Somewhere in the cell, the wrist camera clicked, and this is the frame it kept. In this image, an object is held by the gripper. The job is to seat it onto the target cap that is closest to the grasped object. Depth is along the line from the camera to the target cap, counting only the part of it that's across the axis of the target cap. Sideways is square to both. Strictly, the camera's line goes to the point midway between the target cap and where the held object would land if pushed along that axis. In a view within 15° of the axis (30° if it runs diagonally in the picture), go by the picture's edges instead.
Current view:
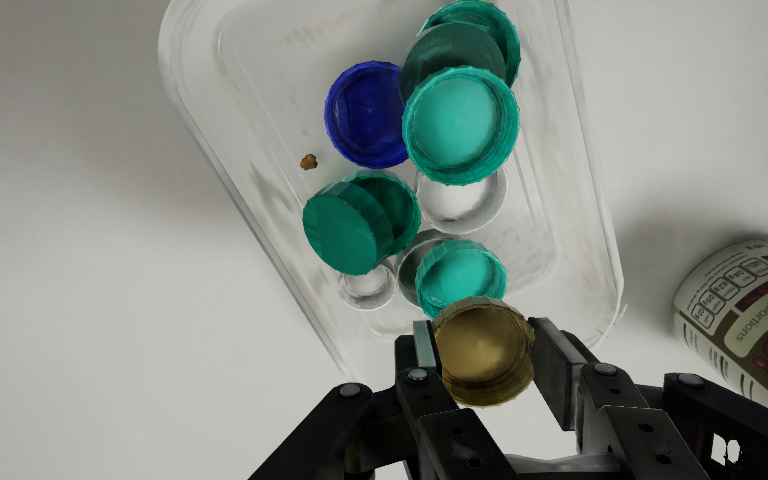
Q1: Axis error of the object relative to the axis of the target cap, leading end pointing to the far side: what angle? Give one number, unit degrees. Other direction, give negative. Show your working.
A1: Leading end at (476, 343)
10 mm back along its center line: (482, 356)
If it were straight, that would be at (484, 361)
The difference has a component of 5.5 px to the near side
At about 2.09 px/mm, that's 5.5 / 2.09 = 2.6 mm
Its rear end leans asin(2.6 / 10) = 15° that way, so its leading end points to the far side
Answer: 15
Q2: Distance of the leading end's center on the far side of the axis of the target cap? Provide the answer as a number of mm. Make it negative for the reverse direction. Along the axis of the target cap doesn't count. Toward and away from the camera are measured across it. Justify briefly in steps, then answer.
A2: Leading end at (476, 343), target cap at (463, 289)
Gap along the axis ≈ 32.3 mm
Pushed straight on, it lands at (457, 295)
Its miss has a component of 3.8 px to the far side
Scale that way ≈ 1.84 px/mm
Offset = 3.8 / 1.84 = 2.1 mm
Answer: 2.1
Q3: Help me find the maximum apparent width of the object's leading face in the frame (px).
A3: 105 px
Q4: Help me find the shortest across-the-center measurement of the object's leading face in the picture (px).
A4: 95 px
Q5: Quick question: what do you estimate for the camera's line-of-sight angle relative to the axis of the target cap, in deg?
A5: 36 degrees
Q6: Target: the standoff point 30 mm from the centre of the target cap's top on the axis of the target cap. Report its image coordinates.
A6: (482, 332)
